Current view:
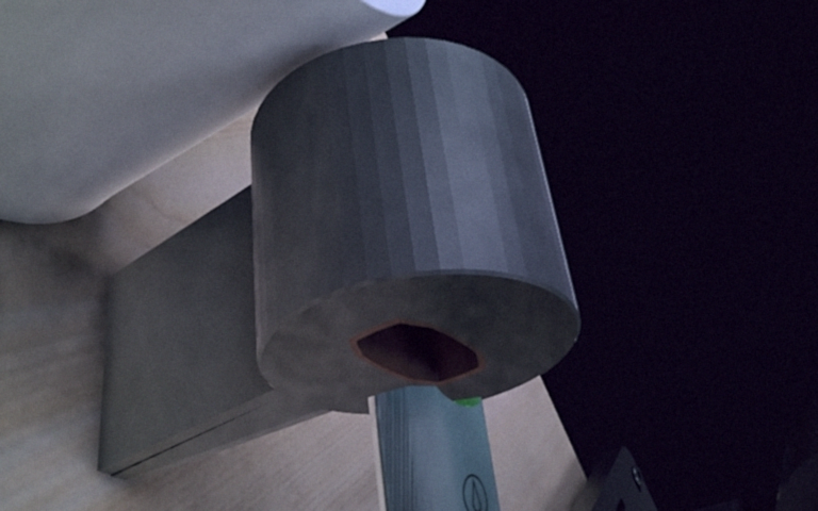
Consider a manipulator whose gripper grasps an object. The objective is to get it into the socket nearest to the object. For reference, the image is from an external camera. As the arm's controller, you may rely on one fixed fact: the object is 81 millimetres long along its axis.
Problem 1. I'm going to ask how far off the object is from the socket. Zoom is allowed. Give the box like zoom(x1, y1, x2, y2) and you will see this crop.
zoom(330, 200, 630, 500)
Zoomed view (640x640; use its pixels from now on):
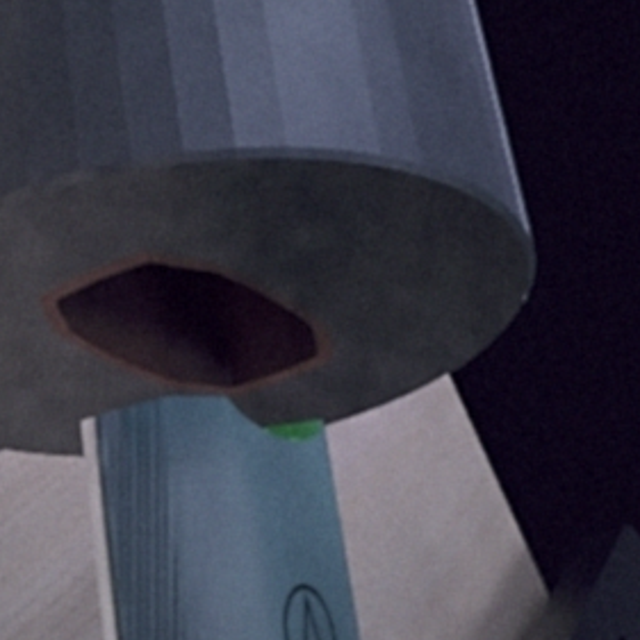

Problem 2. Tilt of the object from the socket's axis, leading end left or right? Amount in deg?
0°

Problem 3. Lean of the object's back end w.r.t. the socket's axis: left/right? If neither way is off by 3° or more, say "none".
none

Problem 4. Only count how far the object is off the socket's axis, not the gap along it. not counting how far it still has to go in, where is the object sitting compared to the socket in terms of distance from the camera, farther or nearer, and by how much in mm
nearer, 3.0 mm

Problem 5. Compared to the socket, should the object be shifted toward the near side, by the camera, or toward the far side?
Toward the far side, 3.0 mm.

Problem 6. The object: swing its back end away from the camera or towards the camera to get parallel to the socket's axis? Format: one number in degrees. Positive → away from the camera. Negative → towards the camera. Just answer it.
-10

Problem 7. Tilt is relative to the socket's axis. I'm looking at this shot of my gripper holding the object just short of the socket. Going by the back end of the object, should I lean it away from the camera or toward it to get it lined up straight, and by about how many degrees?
Toward the camera, 10°
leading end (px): (209, 426)
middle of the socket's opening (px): (193, 329)
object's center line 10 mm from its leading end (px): (227, 555)
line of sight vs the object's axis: 78°
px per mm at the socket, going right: 12.3
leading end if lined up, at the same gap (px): (208, 440)
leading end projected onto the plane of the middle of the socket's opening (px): (193, 313)
